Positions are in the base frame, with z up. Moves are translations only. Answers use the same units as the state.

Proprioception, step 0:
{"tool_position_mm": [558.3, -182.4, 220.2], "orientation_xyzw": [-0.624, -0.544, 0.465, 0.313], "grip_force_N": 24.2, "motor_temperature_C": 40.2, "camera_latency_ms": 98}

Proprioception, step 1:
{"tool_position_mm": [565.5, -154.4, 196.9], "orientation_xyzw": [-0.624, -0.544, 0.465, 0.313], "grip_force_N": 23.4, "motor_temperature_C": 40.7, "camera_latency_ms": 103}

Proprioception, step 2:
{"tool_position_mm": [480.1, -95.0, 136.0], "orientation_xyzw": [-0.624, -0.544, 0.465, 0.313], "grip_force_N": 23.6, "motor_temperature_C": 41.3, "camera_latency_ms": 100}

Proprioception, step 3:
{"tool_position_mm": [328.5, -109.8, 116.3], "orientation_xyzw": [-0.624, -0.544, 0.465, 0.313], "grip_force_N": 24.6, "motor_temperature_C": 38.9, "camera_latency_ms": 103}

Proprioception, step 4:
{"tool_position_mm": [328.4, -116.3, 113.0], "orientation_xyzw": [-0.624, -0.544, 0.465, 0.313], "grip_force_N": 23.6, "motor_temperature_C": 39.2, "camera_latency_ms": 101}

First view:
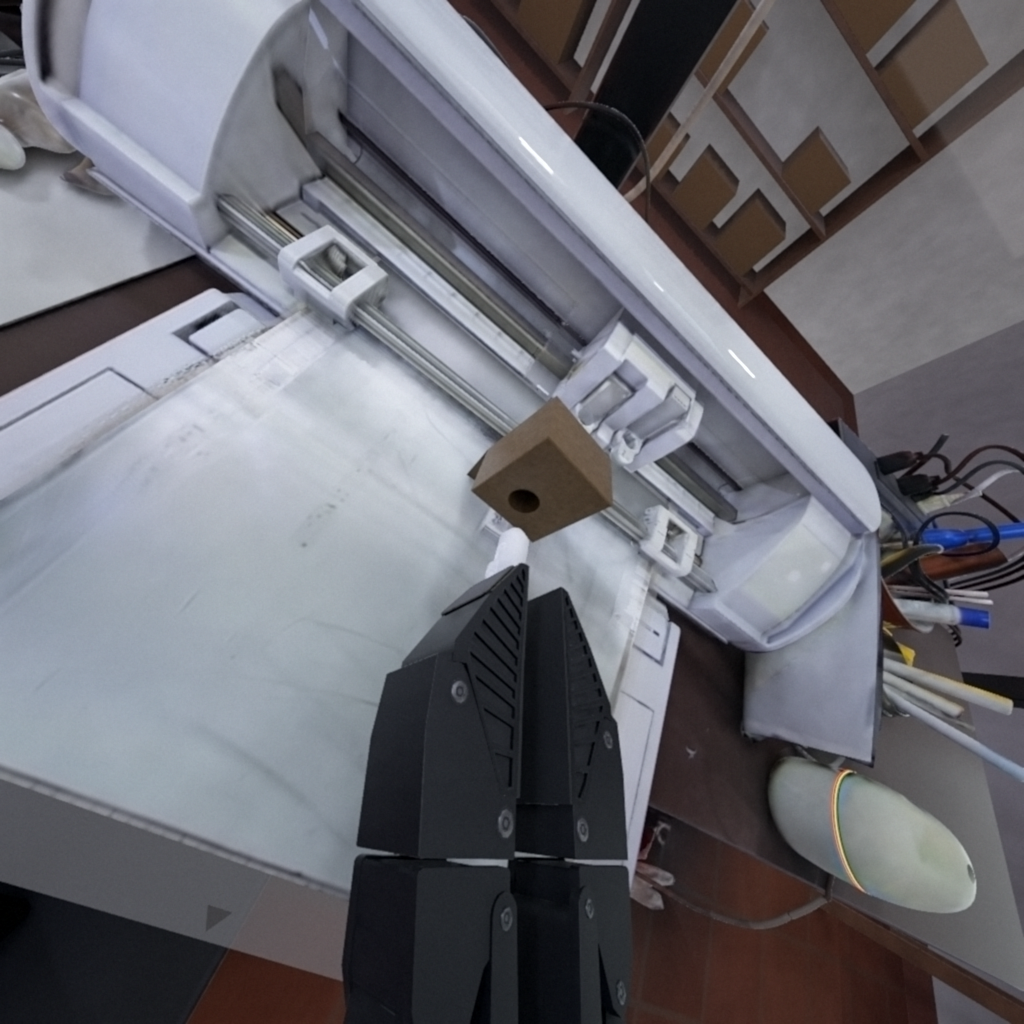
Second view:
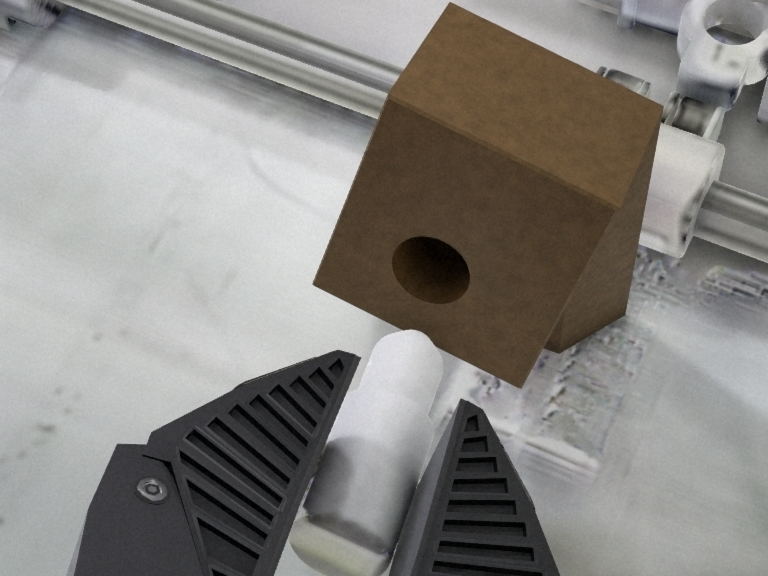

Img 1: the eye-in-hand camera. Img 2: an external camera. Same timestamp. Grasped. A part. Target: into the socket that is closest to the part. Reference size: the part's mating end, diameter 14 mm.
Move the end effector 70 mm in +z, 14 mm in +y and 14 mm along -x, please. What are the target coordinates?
[314.4, -102.3, 183.0]

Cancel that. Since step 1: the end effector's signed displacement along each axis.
[-237.1, 38.1, -83.9]
